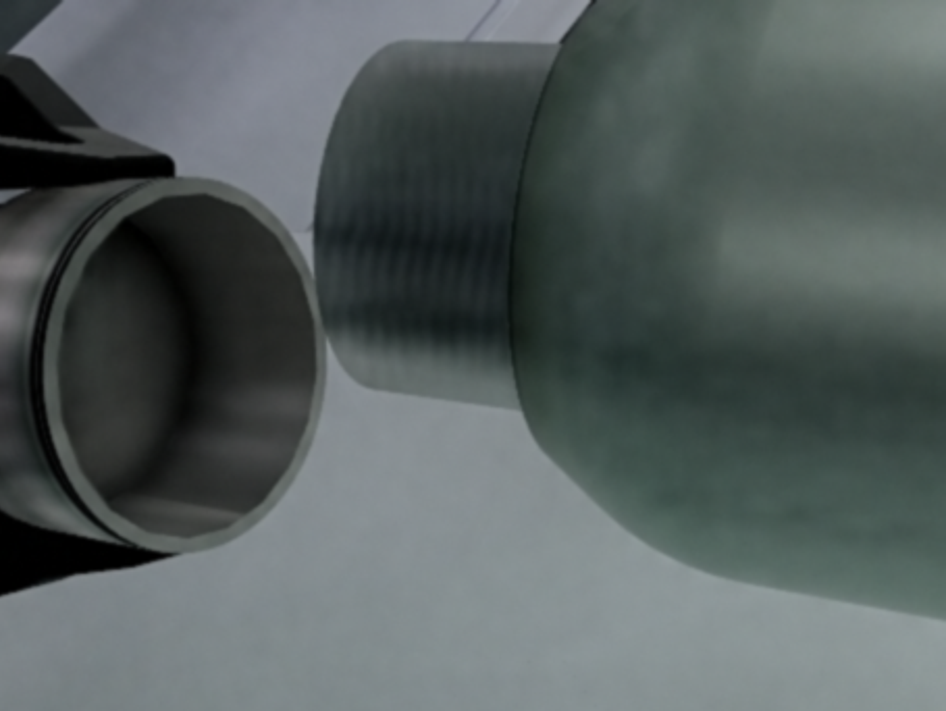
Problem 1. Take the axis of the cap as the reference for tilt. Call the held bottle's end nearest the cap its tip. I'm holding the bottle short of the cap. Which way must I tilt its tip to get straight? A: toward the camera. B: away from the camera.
B
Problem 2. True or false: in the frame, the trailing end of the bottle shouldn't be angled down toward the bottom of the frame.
True
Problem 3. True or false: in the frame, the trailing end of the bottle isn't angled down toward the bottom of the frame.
False
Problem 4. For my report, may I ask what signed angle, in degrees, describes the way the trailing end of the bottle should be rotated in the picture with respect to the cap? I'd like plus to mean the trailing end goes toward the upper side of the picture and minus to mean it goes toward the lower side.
+4°
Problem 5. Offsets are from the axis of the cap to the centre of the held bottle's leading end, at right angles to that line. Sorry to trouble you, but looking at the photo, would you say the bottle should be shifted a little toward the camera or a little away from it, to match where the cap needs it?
toward
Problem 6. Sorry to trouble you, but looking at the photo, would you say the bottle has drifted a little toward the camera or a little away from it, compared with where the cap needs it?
away
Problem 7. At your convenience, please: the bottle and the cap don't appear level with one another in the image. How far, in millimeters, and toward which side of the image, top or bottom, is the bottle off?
Toward the top, 20 mm
